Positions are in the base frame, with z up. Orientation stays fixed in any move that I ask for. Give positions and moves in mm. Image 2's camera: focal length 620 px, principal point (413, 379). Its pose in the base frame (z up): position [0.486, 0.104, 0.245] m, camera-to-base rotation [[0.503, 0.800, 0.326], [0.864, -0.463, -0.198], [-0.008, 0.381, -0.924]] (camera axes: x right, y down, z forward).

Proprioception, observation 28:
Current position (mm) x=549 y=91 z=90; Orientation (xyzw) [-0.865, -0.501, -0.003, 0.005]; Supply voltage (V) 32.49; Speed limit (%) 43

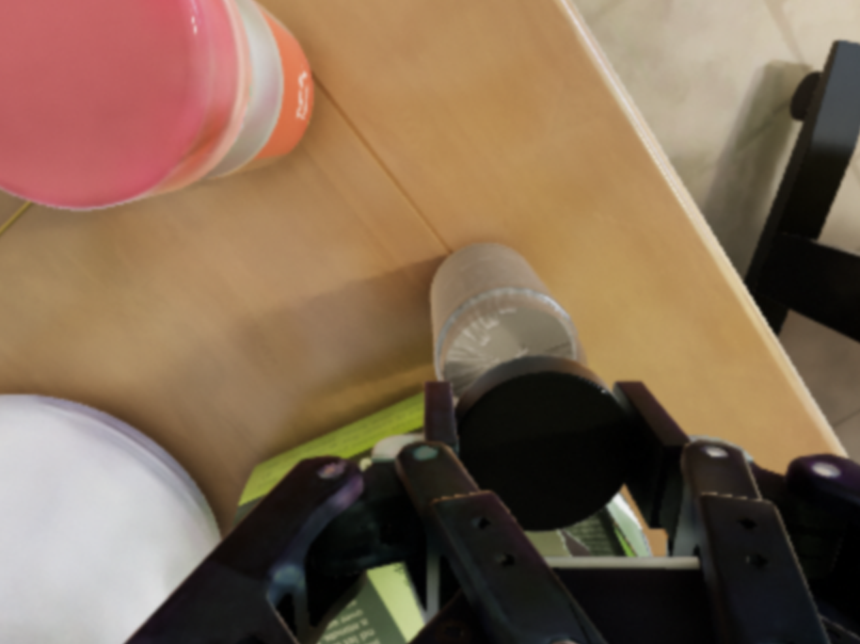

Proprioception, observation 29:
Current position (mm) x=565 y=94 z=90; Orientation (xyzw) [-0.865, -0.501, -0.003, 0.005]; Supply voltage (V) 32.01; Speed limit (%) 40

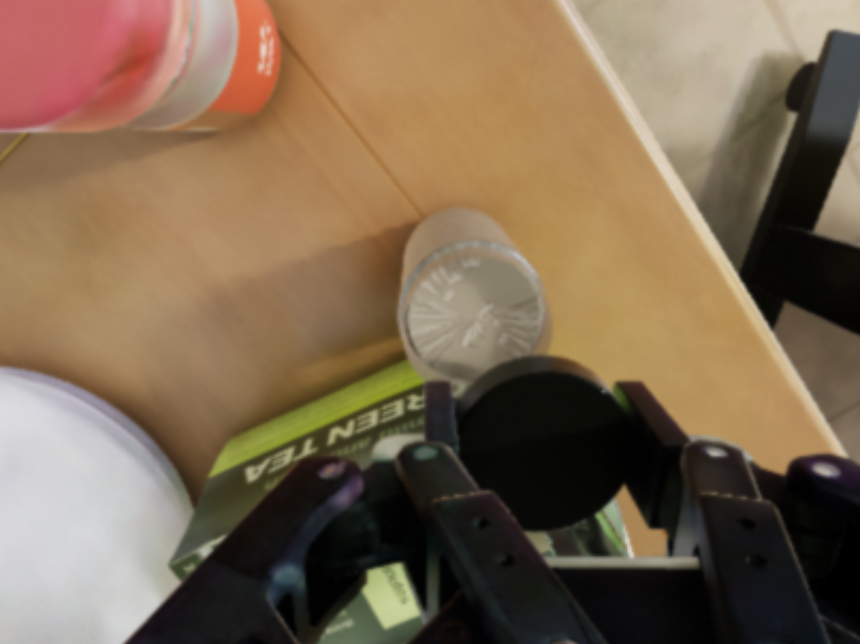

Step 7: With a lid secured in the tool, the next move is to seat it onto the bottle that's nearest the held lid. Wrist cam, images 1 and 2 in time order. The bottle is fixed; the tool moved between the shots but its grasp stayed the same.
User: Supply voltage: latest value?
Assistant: 32.01 V
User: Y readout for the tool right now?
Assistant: 94 mm
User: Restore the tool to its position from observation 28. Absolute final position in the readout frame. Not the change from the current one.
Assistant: x=549 y=91 z=90
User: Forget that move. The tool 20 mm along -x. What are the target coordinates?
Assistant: x=545 y=94 z=90
